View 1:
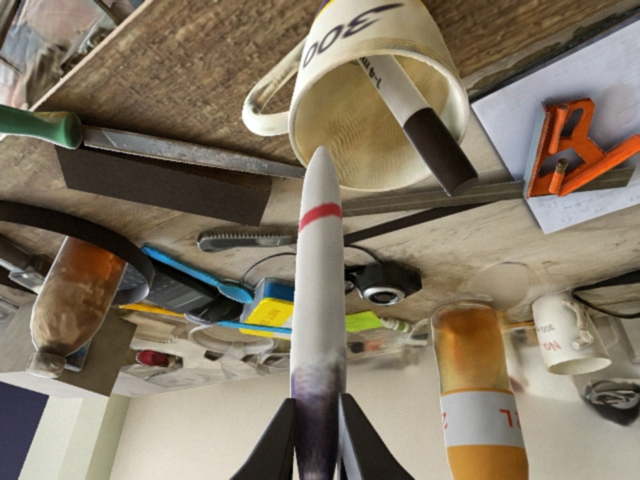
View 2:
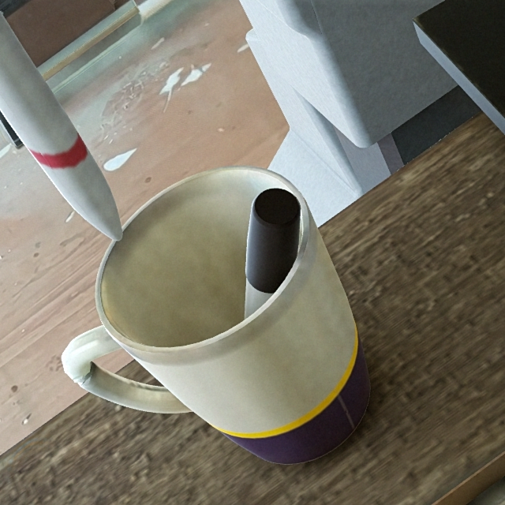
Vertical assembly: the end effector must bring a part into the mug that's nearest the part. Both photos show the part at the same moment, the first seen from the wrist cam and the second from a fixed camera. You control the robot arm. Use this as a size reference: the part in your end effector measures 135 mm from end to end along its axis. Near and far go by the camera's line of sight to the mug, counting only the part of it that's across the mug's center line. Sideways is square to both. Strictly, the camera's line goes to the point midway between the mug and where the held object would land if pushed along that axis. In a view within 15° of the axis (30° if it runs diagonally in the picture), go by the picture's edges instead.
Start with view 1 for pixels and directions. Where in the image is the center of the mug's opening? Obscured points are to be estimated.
(375, 132)

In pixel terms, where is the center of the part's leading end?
(322, 146)

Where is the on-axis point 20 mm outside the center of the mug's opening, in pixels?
(378, 162)

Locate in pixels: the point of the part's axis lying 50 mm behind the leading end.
(320, 230)

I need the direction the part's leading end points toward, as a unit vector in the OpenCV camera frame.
[0.01, -0.78, 0.62]

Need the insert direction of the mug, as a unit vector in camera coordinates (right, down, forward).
[0.01, -0.83, 0.55]

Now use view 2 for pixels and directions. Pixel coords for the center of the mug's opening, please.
(198, 254)

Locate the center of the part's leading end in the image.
(120, 239)

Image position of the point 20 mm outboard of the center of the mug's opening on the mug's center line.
(174, 219)

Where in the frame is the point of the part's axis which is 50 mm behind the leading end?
(50, 136)

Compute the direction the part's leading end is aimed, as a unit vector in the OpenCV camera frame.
[0.37, 0.67, 0.64]

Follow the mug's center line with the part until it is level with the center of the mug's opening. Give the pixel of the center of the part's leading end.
(136, 261)

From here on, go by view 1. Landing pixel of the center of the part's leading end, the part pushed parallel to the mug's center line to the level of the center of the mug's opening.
(322, 127)

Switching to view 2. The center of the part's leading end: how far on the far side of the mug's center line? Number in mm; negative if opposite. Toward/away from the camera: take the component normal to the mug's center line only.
17

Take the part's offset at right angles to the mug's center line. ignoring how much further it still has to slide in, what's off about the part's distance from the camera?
it's too far

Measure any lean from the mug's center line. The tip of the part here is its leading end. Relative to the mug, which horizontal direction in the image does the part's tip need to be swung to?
Right

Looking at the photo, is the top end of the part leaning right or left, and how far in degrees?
Right, 3°

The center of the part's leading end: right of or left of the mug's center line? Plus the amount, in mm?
Left, 20 mm

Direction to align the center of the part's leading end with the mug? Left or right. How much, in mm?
Right, 20 mm

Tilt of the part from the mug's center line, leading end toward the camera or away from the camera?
Toward

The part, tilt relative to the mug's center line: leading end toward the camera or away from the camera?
Toward

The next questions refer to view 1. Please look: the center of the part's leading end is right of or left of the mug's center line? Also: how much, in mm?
Left, 25 mm

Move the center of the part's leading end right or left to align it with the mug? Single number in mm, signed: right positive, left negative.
25
